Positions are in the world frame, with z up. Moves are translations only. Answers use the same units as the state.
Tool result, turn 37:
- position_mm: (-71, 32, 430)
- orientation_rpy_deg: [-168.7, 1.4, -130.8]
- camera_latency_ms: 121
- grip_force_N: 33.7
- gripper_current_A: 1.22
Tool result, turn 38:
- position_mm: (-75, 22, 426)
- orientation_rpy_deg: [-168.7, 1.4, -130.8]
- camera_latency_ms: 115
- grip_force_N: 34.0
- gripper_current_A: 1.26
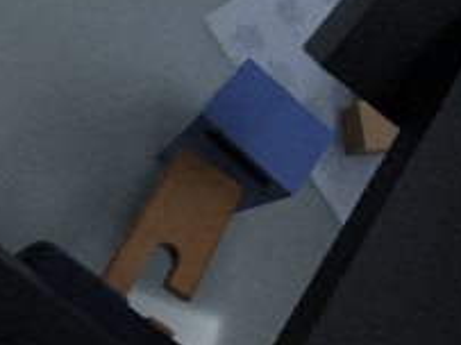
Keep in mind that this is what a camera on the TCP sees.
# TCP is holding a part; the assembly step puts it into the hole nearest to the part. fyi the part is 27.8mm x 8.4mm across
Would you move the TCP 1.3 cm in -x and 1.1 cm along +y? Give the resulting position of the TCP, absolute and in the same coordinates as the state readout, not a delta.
(-88, 33, 426)

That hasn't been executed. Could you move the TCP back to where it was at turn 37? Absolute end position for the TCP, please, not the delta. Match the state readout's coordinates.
(-71, 32, 430)
